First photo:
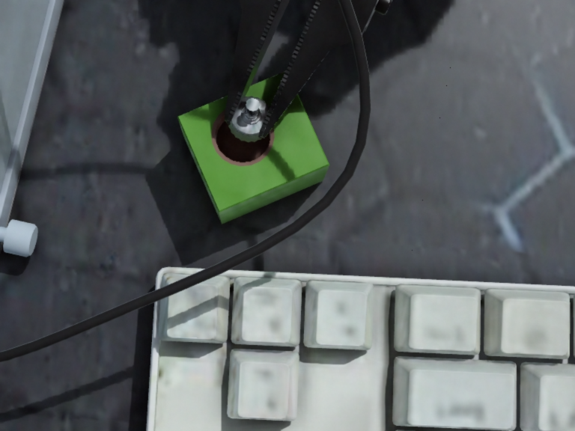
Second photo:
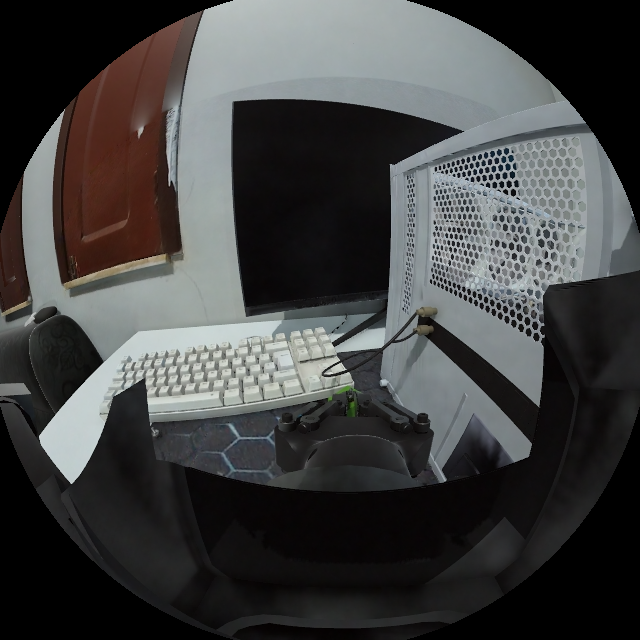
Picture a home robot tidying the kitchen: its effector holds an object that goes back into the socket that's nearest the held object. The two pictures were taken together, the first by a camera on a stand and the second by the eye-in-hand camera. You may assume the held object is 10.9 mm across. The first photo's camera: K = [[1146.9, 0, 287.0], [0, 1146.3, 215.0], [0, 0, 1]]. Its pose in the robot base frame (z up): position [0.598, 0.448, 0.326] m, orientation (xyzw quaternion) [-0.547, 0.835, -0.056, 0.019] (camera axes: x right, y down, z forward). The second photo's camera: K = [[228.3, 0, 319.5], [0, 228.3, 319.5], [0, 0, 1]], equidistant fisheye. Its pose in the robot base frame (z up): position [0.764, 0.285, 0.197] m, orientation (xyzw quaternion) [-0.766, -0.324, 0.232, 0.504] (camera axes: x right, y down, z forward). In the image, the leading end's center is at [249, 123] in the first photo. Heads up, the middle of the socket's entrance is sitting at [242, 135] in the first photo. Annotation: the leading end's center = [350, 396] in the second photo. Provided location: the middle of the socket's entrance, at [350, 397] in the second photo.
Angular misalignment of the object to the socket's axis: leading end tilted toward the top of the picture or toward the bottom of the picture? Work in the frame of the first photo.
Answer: Down

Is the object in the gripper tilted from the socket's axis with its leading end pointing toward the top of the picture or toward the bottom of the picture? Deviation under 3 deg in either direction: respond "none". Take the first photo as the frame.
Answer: Down

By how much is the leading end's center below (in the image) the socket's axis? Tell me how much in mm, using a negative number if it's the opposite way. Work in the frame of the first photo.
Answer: -3

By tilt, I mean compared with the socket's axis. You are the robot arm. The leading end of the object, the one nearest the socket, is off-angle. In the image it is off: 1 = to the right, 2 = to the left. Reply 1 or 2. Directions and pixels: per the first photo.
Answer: 2

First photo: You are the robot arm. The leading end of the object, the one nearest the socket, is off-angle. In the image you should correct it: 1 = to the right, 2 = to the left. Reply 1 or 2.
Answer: 1

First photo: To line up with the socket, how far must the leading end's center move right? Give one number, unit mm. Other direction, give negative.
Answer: -2

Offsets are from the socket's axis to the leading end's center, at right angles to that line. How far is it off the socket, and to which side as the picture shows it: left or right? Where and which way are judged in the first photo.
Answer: 2 mm to the right
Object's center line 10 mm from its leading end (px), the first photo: [251, 108]
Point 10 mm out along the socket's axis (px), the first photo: [242, 127]
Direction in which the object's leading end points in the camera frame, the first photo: [-0.10, 0.28, 0.95]
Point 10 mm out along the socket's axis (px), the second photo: [350, 390]
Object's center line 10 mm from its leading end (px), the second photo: [350, 391]
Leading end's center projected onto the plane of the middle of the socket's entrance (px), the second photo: [350, 399]
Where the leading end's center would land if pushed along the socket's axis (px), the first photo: [249, 125]
